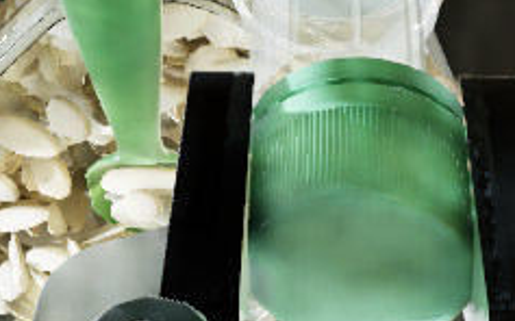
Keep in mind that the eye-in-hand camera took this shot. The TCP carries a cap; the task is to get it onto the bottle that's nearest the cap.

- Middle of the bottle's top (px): [338, 100]
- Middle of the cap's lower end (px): [358, 135]
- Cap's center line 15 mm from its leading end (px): [360, 243]
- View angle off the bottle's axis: 51°
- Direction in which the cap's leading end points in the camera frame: [0.07, -0.59, 0.81]
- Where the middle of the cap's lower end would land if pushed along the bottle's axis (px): [357, 113]

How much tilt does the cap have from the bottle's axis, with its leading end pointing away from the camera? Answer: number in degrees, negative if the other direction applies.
5

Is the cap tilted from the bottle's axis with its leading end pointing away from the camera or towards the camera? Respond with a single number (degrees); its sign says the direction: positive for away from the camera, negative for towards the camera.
5

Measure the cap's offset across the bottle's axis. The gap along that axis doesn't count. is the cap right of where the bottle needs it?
yes

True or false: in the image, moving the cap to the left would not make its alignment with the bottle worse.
True

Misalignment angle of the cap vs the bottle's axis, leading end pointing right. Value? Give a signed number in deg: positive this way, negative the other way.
0

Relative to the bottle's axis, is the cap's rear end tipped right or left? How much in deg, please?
0°

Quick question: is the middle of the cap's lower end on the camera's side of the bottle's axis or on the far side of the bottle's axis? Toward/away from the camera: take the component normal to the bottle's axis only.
Far side

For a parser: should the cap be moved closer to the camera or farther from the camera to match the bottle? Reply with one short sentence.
It should be moved closer to the camera.
